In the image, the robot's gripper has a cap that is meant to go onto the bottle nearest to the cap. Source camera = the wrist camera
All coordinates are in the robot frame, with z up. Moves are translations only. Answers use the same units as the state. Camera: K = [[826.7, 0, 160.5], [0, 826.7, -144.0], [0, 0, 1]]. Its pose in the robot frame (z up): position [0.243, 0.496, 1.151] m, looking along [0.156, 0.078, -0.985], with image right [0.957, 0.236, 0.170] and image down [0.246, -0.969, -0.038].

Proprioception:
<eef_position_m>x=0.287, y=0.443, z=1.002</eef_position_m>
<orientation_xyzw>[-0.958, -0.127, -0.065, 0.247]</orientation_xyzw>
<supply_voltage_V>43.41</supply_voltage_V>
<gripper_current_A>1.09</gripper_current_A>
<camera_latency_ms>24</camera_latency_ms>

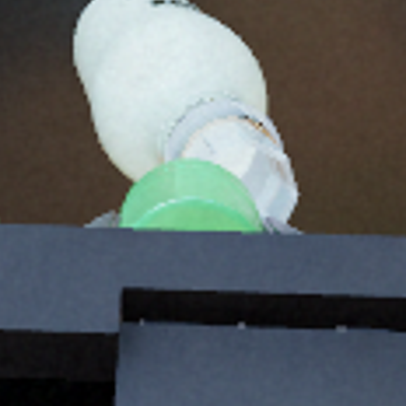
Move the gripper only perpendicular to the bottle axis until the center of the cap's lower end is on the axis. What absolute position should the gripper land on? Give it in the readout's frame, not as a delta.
x=0.299, y=0.449, z=1.002
